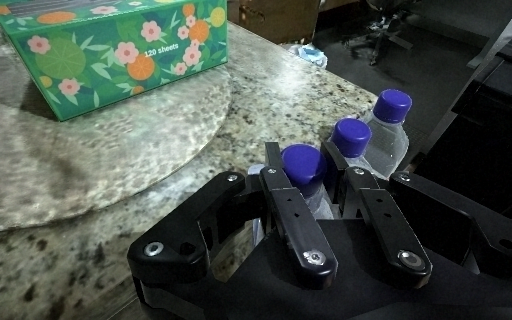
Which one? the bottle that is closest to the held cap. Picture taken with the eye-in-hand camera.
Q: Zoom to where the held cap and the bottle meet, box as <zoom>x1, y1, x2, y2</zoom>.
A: <zoom>240, 120, 350, 230</zoom>
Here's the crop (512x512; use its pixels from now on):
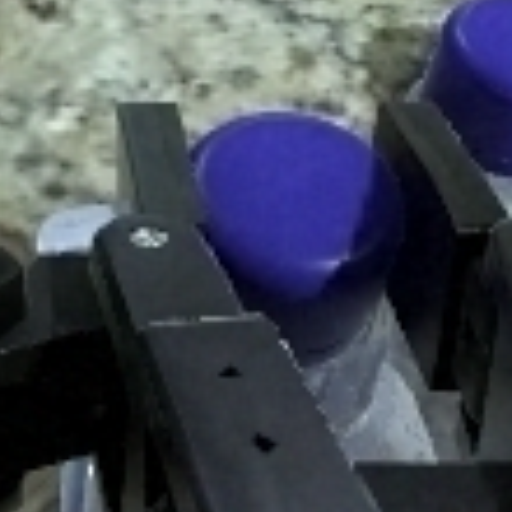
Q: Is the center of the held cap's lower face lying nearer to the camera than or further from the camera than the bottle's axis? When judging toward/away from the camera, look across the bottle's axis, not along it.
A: Nearer
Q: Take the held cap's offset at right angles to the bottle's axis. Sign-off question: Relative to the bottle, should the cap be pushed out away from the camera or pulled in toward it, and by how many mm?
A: Out away from the camera, 3.2 mm
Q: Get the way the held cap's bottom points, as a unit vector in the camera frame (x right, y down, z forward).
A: [-0.05, 0.64, 0.77]
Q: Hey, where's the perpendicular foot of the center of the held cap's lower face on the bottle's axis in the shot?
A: [320, 277]
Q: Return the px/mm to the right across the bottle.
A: 7.3
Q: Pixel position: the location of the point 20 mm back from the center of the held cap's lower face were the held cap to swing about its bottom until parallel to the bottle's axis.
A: [294, 179]
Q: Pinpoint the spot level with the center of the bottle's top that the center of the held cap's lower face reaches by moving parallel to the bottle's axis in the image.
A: [262, 300]
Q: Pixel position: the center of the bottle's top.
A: [313, 297]
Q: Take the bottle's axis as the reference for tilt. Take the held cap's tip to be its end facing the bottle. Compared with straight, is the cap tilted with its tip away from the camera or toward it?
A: It's tilted with its tip away from the camera.
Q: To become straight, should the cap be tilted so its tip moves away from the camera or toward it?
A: It should be tilted so its tip moves toward the camera.
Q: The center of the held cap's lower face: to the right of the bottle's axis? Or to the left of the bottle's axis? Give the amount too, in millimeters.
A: Left, 6.7 mm
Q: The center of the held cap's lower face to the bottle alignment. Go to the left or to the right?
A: Right
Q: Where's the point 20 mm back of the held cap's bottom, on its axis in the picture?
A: [294, 186]
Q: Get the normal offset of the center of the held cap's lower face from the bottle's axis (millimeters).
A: 7.4 mm
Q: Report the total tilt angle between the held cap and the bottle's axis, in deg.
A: 4 deg
